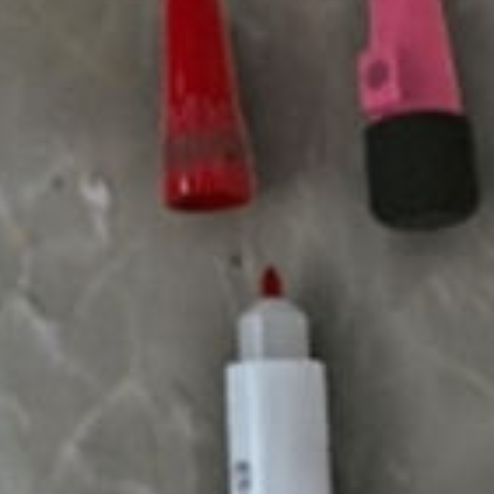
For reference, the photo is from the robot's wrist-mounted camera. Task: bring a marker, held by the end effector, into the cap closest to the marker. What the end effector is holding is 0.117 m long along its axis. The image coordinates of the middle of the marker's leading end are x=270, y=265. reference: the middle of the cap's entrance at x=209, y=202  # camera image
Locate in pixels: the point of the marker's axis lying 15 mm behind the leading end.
x=274, y=365
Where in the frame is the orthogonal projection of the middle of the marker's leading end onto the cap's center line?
x=215, y=268
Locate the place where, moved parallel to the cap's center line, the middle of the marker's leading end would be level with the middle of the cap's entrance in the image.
x=263, y=200
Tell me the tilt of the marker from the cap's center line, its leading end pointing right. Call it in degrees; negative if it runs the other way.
4
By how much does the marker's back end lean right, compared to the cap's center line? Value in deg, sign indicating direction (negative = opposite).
-4
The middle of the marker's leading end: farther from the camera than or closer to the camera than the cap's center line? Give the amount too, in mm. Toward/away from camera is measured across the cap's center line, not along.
1.7 mm farther
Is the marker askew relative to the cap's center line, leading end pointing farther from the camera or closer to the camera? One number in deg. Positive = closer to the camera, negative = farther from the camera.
-1
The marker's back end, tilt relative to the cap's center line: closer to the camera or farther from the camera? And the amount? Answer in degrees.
1 deg closer
